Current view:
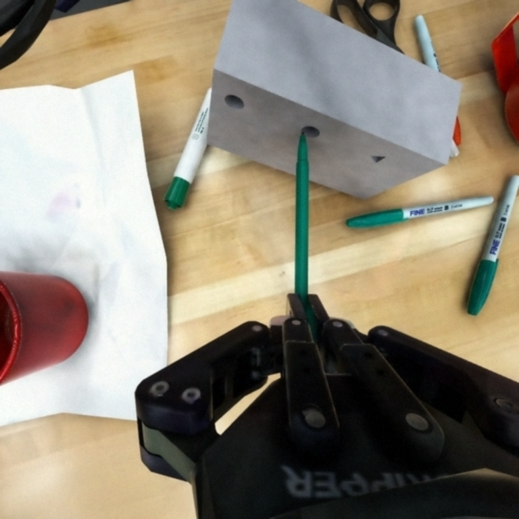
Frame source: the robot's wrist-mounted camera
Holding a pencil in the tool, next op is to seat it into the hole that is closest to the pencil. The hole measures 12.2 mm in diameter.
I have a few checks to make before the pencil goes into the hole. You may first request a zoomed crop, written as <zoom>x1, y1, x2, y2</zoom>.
<zoom>250, 100, 350, 200</zoom>
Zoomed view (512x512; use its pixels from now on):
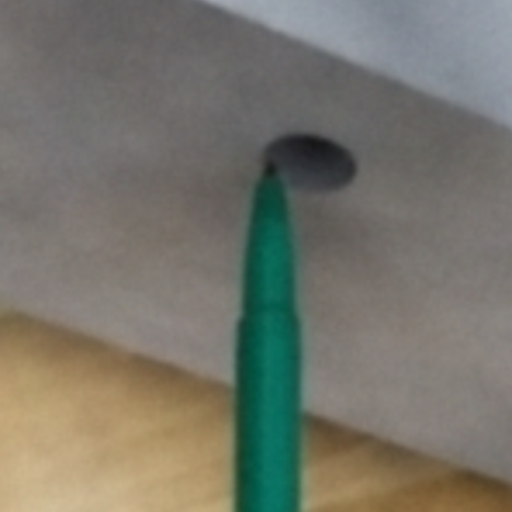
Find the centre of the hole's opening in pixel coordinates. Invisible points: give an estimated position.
(308, 164)
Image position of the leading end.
(270, 160)
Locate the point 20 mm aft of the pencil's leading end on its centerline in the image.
(268, 311)
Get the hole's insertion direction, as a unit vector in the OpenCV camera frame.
[0.24, -0.97, 0.10]
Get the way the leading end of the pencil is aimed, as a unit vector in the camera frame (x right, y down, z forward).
[0.02, -1.00, 0.08]
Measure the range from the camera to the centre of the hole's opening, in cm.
19.8 cm
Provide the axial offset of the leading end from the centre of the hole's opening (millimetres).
0
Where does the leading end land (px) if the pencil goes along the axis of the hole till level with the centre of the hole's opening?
(270, 159)
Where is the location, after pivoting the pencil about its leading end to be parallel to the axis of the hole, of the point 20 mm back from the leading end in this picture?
(235, 306)
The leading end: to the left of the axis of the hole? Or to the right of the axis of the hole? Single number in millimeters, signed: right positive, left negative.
-5
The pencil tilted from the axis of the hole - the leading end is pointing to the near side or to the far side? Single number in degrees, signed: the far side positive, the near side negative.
-1.6
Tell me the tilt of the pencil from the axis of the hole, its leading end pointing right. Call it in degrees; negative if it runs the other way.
-12.4
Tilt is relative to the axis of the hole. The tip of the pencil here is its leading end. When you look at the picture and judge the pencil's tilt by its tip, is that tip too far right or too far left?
The tip is too far left.
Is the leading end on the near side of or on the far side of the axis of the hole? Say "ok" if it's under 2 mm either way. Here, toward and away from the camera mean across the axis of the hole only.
ok
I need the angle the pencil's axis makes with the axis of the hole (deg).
12.5
